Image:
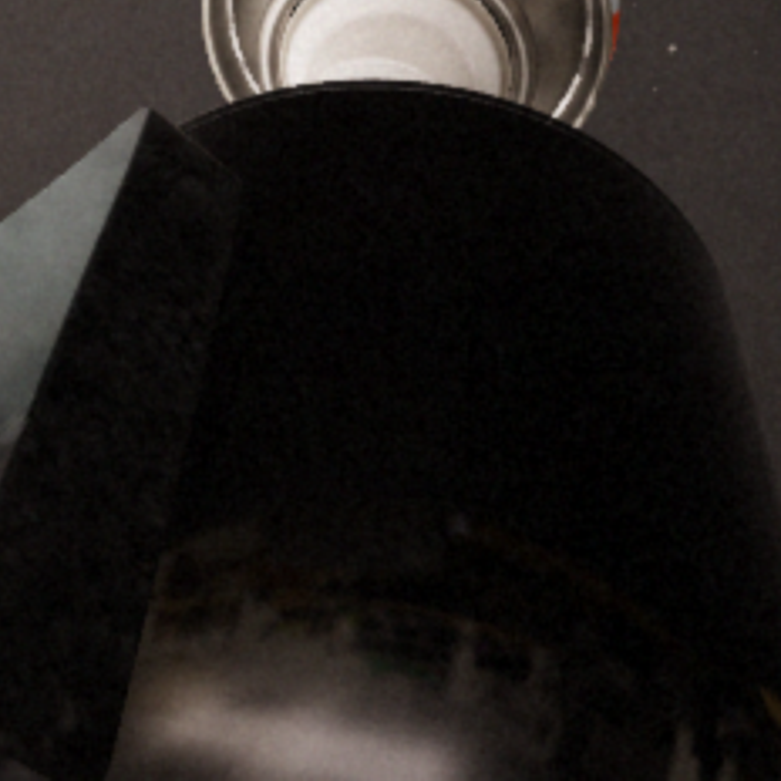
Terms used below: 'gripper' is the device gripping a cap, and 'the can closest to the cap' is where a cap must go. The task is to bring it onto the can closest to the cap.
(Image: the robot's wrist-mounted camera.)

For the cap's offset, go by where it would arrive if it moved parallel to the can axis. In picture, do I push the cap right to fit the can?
No
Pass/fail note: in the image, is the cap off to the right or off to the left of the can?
Off to the right
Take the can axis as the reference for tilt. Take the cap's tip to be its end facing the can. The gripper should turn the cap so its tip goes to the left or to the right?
So the tip goes to the right.
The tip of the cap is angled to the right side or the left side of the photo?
It is angled to the left side.
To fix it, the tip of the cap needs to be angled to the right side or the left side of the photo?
It needs to be angled to the right side.
